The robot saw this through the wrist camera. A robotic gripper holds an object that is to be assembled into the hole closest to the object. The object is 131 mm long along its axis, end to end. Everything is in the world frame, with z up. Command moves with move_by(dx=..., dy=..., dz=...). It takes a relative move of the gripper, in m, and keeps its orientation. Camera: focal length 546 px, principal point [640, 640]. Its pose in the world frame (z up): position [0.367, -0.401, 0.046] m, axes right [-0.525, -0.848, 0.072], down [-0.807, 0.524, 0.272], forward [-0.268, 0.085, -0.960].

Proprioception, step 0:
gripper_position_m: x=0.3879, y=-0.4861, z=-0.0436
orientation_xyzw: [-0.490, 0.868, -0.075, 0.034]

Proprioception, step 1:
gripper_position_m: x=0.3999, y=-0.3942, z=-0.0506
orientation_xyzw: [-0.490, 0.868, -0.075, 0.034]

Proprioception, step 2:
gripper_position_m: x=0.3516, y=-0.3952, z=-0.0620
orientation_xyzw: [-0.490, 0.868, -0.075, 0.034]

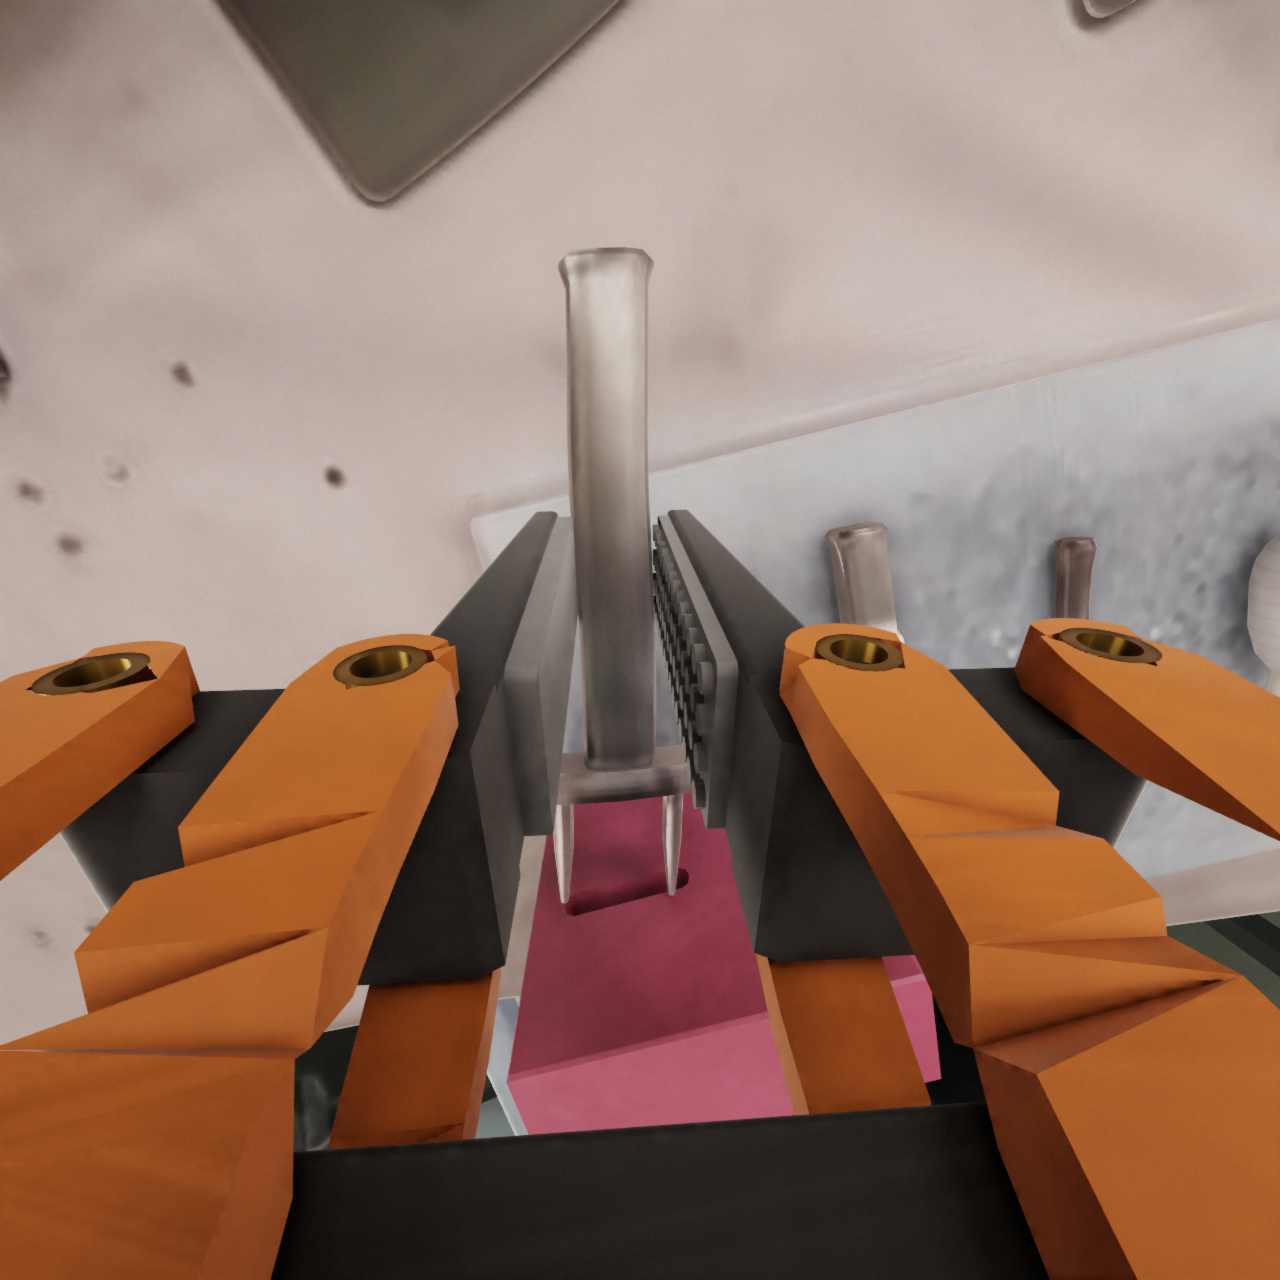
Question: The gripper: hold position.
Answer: move_by(dx=0.0000, dy=0.0000, dz=0.0000)
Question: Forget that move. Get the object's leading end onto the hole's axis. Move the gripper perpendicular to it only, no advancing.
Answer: move_by(dx=-0.0005, dy=-0.0014, dz=-0.0048)
